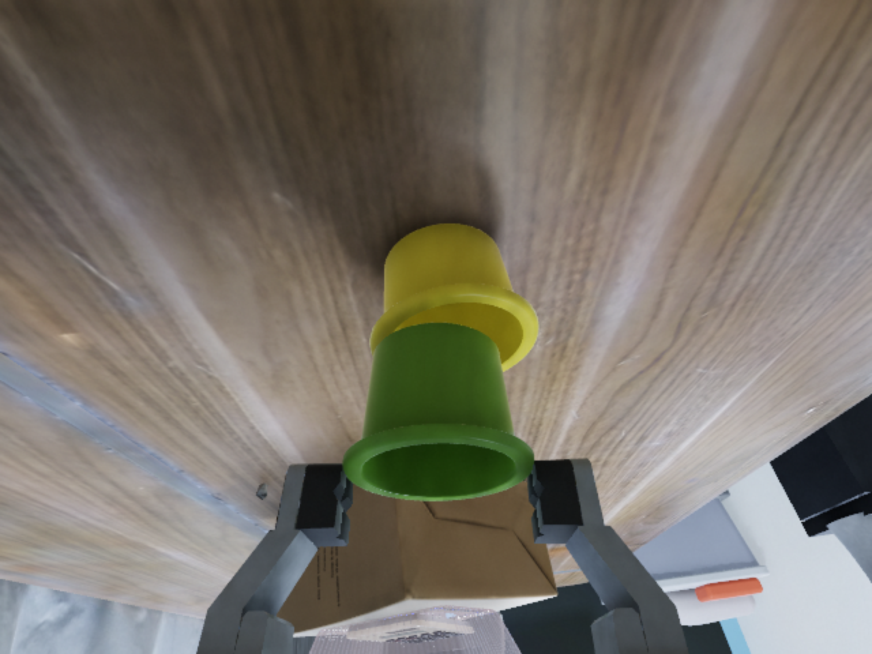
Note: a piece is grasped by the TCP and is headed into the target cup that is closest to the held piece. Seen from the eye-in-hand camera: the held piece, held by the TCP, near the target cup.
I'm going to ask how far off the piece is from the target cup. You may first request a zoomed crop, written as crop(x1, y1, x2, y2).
crop(280, 240, 590, 550)
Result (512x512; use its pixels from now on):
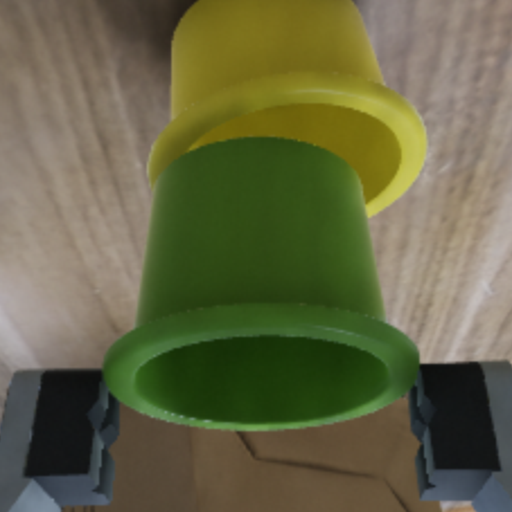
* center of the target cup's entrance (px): (289, 176)
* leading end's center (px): (257, 196)
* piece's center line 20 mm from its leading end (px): (259, 293)
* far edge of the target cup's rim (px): (296, 231)
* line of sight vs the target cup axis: 57 deg
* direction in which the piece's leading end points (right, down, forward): [-0.02, -0.81, 0.59]
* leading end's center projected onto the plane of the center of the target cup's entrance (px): (254, 171)
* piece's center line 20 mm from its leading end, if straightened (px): (270, 292)

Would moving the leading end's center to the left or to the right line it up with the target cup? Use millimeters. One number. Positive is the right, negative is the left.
+6.6

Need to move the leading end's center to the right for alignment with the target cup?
yes

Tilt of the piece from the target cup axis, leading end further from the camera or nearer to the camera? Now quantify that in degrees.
further, 1 deg

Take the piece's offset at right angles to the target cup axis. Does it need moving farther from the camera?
Yes.

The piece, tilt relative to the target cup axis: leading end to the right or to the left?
right

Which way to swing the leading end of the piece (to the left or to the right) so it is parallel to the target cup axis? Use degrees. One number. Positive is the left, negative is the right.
+5
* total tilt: 5 deg
